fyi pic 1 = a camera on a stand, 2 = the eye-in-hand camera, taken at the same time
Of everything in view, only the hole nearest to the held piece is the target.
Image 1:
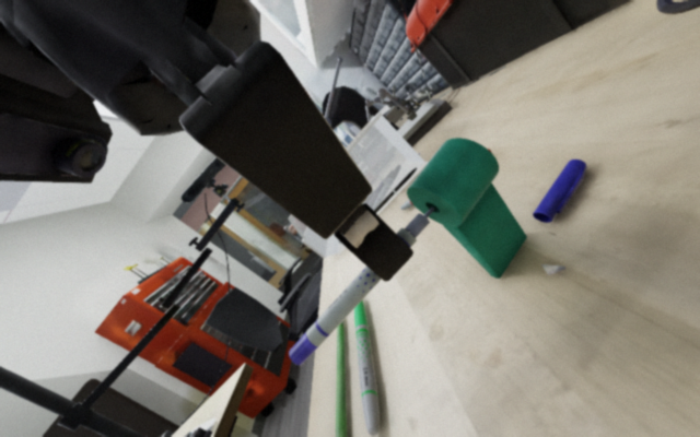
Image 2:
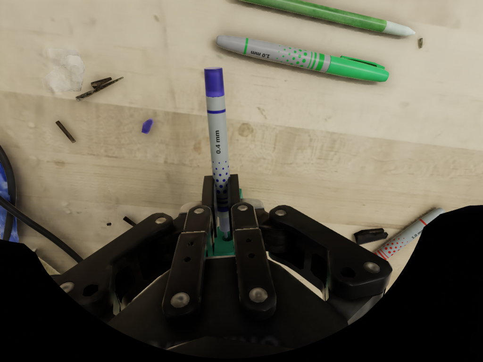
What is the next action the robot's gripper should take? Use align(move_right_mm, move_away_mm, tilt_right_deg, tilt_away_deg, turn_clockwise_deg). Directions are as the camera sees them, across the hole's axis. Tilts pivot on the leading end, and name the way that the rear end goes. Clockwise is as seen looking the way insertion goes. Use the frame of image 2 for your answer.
align(1.5, 0.0, -6, 3, 0)
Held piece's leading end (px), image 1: [433, 207]
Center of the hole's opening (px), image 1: [432, 207]
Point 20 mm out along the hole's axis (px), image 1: [411, 234]
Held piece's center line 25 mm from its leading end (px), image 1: [404, 239]
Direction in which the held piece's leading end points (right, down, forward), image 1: [0.68, -0.73, 0.04]
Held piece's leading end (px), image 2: [226, 237]
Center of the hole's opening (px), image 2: [228, 237]
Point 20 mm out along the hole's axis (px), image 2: [223, 213]
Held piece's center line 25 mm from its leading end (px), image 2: [223, 208]
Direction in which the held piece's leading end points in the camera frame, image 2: [0.03, 0.88, 0.47]
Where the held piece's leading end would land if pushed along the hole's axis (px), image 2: [226, 237]
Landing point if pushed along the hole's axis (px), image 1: [433, 207]
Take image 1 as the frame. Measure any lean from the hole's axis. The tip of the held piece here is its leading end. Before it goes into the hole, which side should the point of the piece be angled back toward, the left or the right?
It should be angled back toward the left.
